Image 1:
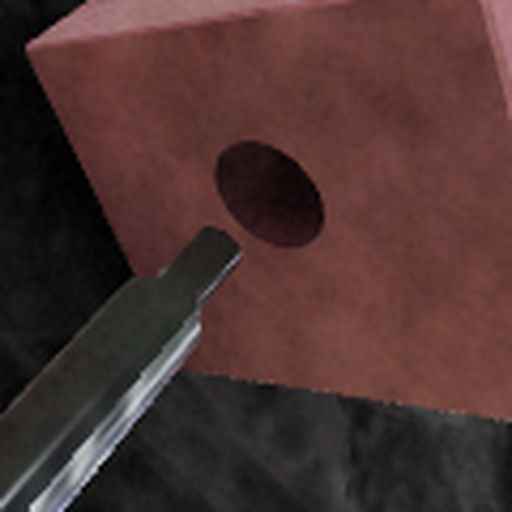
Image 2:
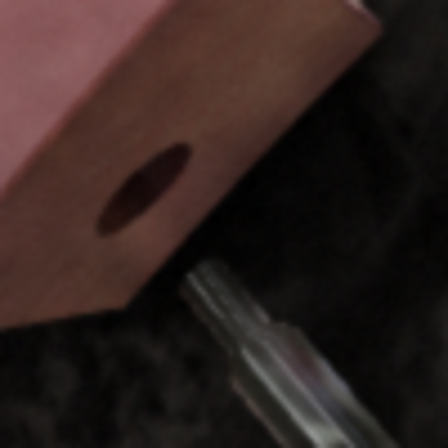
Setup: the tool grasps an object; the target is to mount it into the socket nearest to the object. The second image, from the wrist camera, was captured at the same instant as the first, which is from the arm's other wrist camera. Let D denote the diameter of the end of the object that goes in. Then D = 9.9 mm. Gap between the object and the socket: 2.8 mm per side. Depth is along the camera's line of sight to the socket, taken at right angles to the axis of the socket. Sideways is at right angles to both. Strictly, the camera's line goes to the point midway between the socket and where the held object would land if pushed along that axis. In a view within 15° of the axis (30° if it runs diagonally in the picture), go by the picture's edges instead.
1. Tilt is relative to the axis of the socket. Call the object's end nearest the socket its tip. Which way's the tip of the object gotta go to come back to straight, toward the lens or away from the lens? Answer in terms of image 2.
Toward

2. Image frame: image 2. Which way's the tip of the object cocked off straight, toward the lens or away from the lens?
Away

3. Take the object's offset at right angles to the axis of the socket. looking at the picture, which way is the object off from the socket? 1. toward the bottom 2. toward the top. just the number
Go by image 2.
1

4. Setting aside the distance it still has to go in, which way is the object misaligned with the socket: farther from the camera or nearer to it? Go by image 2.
Nearer

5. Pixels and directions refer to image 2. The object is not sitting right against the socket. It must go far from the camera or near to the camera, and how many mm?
Far from the camera, by 1.7 mm.

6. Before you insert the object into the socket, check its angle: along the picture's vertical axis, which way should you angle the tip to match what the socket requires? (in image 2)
Down

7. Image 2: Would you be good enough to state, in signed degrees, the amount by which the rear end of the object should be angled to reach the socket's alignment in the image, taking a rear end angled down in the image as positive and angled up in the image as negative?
-4°

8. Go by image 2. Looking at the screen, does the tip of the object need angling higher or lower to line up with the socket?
Lower
